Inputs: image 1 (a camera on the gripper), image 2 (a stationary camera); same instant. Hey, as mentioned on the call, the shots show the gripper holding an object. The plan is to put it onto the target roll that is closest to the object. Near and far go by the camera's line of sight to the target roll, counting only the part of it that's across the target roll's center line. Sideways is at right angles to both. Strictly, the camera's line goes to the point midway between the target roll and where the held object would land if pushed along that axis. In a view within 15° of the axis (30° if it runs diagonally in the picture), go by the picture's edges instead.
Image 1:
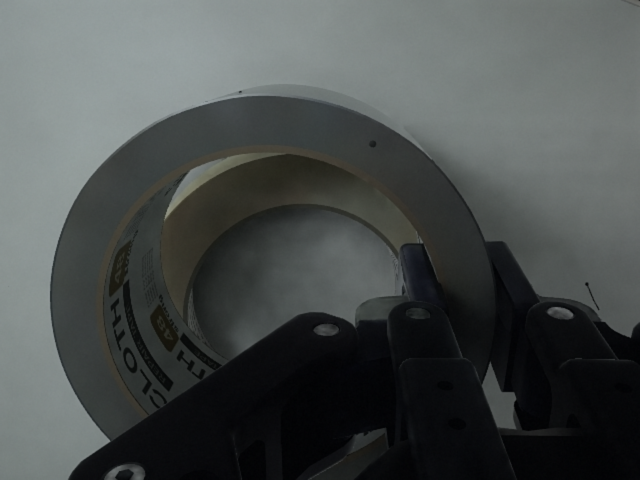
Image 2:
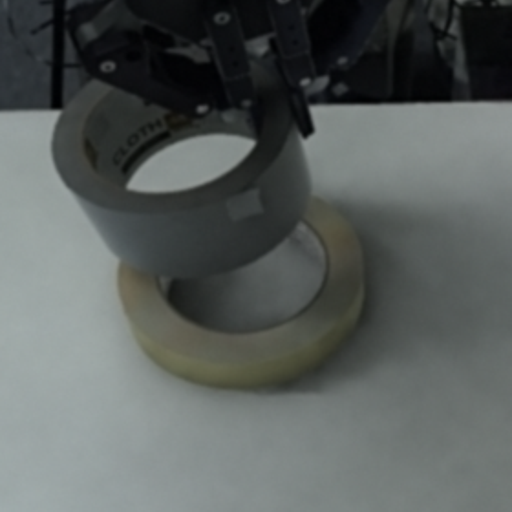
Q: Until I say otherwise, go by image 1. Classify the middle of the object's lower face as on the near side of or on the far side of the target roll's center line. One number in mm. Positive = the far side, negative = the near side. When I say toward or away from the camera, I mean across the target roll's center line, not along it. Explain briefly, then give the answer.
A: Image 1: leading end at (288, 258), target roll at (301, 317)
Image 2: leading end at (206, 192), target roll at (244, 266)
Let g be the gap along the axis, d the offset away from image 1's camera, and s the offset to the right in image 1
s ≈ 0.2 mm
In image 1 it looks -17.7 mm out along the axis: 0.4 g + 0.91 d = -17.7
In image 2 it looks 38.6 mm out along the axis: 0.6 g - 0.73 d + 0.31 s = 38.6
Solving: g = 26.4 mm, d = -31.1 mm
So: -31.1

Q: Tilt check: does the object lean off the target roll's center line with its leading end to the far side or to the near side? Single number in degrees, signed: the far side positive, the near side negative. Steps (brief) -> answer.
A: Leading end at (288, 258)
30 mm back along its center line: (279, 293)
If it were straight, that would be at (297, 295)
The difference has a component of 5.4 px to the near side
At about 3.65 px/mm, that's 5.4 / 3.65 = 1.5 mm
Its back end leans asin(1.5 / 30) = 3° that way, so its leading end points to the far side
So: 3

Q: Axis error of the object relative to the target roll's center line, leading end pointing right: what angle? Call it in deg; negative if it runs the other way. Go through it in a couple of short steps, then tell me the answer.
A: Leading end at (288, 258)
30 mm back along its center line: (279, 293)
If it were straight, that would be at (297, 295)
The difference has a component of 16.8 px left
At about 3.92 px/mm, that's 16.8 / 3.92 = 4.3 mm
Its back end leans asin(4.3 / 30) = 8° that way, so its leading end points right
So: 8
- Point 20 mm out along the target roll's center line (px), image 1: (306, 341)
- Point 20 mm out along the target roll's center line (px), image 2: (240, 241)
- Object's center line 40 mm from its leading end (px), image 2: (180, 138)
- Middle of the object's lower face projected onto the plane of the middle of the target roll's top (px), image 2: (212, 226)
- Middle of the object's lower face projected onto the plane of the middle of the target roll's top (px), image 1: (283, 234)
